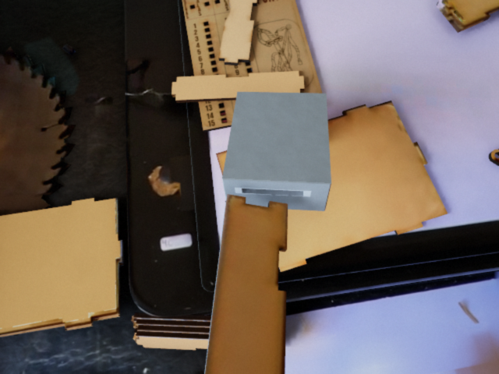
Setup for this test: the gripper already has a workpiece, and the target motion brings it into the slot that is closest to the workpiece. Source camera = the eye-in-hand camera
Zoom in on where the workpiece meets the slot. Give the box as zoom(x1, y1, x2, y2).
zoom(110, 94, 390, 374)
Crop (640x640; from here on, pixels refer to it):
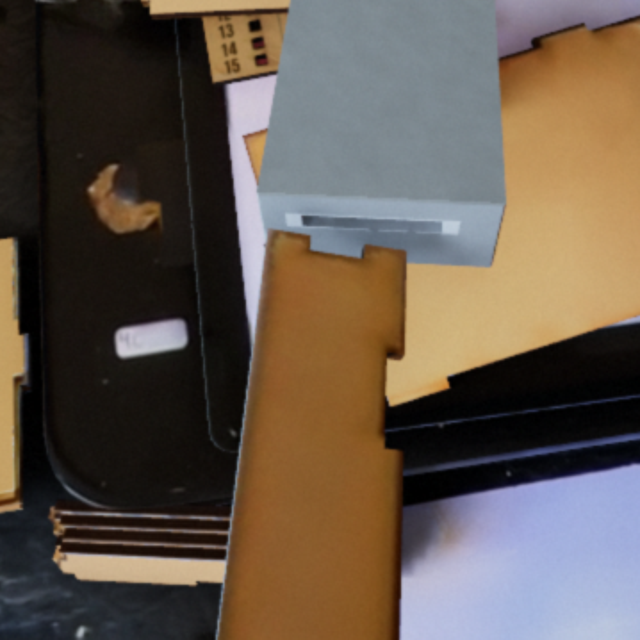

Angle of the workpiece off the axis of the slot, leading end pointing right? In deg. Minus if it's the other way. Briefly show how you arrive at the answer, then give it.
Leading end at [336, 243]
50 mm back along its center line: [315, 537]
If it were straight, that would be at [308, 530]
The difference has a component of 6.8 px right
At about 6.88 px/mm, that's 6.8 / 6.88 = 1.0 mm
Its tail end leans asin(1.0 / 50) = 1° that way, so its leading end points left
=> -1

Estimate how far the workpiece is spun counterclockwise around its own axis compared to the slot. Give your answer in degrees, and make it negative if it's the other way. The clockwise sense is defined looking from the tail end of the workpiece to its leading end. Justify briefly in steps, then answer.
Across its leading end, its midline runs from [267, 232] to [404, 253]
Matched to the slot, that would run from [266, 240] to [407, 245]
So it's rolled about 14° clockwise
=> -14

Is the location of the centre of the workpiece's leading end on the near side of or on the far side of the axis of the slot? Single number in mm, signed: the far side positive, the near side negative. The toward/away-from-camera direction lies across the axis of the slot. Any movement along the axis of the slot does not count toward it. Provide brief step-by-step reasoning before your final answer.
Leading end at [336, 243], slot at [371, 223]
Gap along the axis ≈ 5.4 mm
Pushed straight in, it lands at [338, 218]
Its miss has a component of 2.2 px to the near side
Scale that way ≈ 3.17 px/mm
Offset = 2.2 / 3.17 = 0.7 mm
=> -0.7

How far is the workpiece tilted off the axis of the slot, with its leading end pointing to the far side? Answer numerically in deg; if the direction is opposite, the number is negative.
-5

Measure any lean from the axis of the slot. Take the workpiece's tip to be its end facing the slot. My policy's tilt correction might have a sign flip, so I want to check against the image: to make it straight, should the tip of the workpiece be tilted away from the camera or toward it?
The tip should be tilted away from the camera.
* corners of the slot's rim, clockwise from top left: [301, 215], [443, 221], [442, 232], [302, 225]
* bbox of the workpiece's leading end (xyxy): [266, 228, 406, 257]
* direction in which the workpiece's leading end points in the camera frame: [0.07, -0.85, 0.53]
